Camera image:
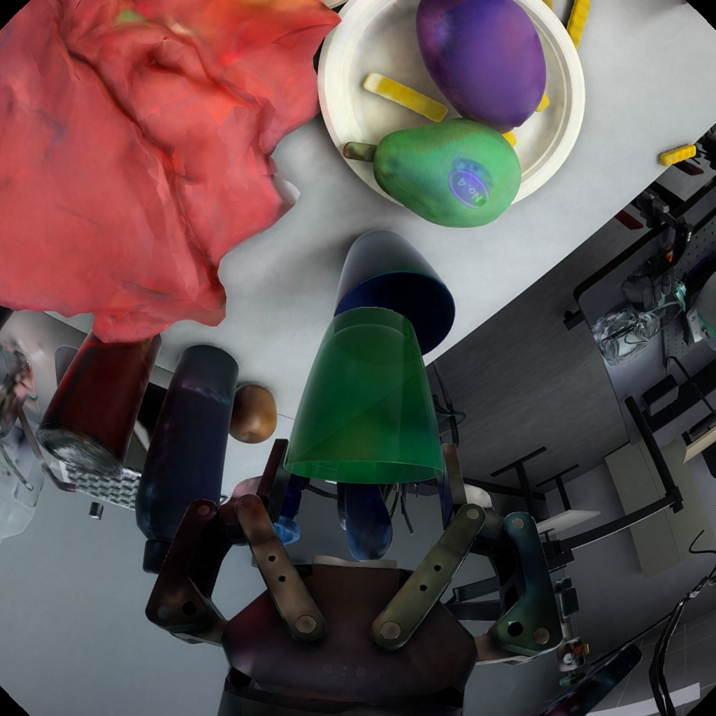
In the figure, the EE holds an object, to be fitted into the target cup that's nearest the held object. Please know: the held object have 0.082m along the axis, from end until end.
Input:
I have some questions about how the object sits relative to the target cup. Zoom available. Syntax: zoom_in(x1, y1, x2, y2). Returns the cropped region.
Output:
zoom_in(200, 210, 560, 570)
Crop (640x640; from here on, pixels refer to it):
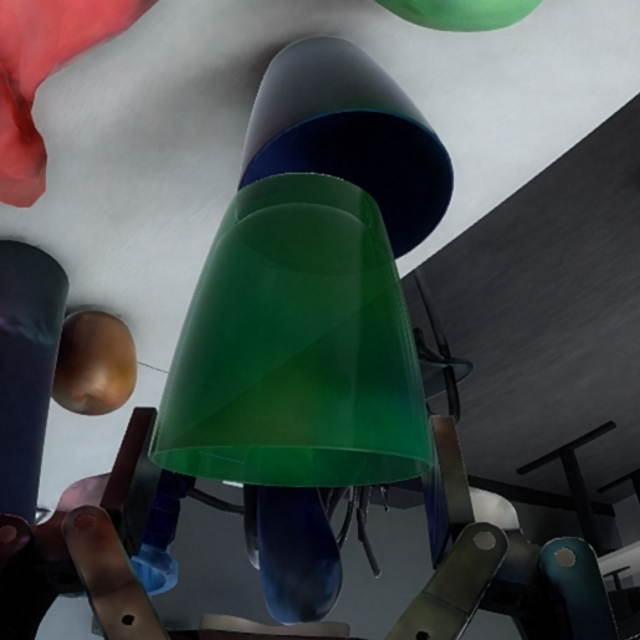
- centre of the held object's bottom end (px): [303, 216]
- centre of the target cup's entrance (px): [347, 200]
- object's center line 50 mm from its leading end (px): [299, 362]
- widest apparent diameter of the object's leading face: 154 px
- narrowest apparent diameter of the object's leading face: 83 px
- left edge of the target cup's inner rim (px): [242, 220]
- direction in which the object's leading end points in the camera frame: [0.04, -0.88, 0.47]
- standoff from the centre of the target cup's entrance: 12.0 mm
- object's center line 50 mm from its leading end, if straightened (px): [321, 343]
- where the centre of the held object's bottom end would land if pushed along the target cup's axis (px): [299, 192]
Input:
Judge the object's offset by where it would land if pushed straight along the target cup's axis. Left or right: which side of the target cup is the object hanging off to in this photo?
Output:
left
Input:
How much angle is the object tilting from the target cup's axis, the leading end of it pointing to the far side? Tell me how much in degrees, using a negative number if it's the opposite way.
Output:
-13
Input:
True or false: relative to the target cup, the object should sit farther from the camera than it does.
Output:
True
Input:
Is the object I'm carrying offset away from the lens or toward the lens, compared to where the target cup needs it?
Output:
It's offset toward the lens.
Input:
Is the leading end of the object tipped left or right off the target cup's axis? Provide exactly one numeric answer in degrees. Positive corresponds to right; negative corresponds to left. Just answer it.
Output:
+9
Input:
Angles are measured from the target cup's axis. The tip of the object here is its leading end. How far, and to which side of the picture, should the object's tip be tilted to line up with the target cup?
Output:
9° to the left
